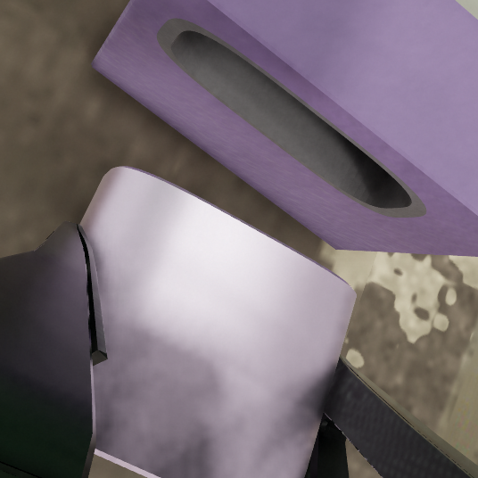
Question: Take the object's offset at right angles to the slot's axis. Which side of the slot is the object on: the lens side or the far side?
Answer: the far side
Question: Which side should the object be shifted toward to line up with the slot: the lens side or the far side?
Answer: the lens side
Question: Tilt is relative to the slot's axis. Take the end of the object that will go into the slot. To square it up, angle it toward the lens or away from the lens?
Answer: Toward the lens
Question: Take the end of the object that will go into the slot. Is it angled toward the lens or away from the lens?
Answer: Away from the lens
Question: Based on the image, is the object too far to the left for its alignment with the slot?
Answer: No
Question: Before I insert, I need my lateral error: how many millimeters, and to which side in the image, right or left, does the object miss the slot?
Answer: 1.8 mm, right
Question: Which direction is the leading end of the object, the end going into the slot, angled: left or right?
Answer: left
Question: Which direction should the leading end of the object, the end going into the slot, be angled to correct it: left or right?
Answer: right
